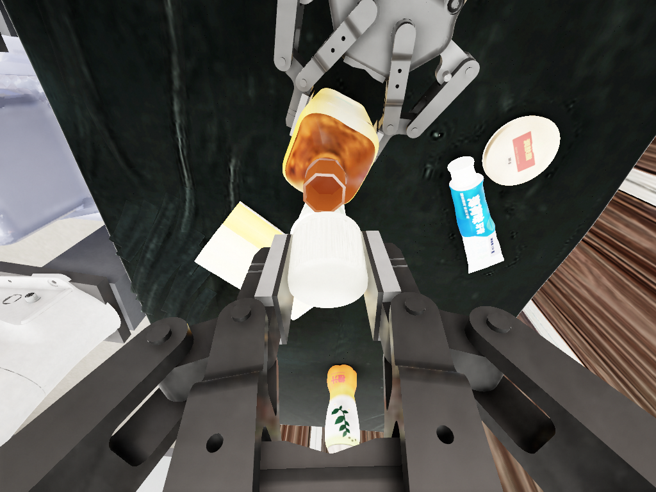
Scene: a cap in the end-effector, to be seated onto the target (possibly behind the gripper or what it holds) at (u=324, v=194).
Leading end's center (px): (327, 238)
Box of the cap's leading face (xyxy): [292, 211, 361, 261]
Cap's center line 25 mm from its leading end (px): (327, 286)
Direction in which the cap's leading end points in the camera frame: [-0.02, -0.70, 0.71]
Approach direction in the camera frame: [0.04, -0.57, 0.82]
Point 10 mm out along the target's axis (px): (323, 202)
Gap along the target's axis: 34 mm
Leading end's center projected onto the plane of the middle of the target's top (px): (329, 203)
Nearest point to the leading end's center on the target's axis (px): (319, 227)
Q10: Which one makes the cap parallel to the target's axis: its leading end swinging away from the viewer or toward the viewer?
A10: Away
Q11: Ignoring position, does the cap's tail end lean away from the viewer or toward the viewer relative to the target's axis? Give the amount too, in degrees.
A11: Away, 9°
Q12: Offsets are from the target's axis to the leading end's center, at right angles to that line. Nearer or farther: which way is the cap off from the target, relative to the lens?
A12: Farther
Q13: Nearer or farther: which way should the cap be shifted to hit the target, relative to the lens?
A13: Nearer
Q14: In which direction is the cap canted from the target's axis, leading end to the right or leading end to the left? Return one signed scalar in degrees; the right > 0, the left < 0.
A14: -4
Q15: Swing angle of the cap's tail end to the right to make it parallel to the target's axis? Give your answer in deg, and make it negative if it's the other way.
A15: -4
